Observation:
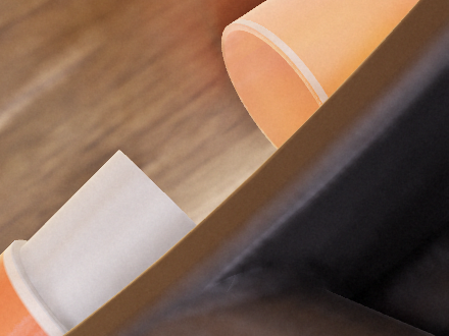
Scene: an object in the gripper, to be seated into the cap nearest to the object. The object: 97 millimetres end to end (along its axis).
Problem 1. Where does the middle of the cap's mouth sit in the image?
(276, 105)
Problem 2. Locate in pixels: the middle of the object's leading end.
(185, 214)
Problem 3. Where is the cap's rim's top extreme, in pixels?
(226, 36)
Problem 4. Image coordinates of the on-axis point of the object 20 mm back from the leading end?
(76, 323)
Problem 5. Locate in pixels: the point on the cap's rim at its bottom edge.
(328, 177)
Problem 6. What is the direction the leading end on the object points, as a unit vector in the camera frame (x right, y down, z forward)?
[0.70, -0.71, -0.02]
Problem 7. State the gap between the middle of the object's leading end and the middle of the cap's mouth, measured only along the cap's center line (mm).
20.9 mm
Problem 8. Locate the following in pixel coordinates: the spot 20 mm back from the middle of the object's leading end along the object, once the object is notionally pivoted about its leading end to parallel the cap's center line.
(56, 302)
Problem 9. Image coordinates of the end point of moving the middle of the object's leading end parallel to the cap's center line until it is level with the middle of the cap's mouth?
(315, 125)
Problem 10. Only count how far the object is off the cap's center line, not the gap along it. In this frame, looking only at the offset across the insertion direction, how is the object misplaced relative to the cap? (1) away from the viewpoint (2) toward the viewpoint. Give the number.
2
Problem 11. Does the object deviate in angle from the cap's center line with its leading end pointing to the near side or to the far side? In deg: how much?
Near side, 5°
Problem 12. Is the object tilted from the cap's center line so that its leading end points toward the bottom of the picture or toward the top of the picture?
Up
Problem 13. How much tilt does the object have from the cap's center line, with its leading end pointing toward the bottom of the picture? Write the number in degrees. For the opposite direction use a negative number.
-11
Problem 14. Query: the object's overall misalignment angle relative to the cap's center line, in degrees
12°
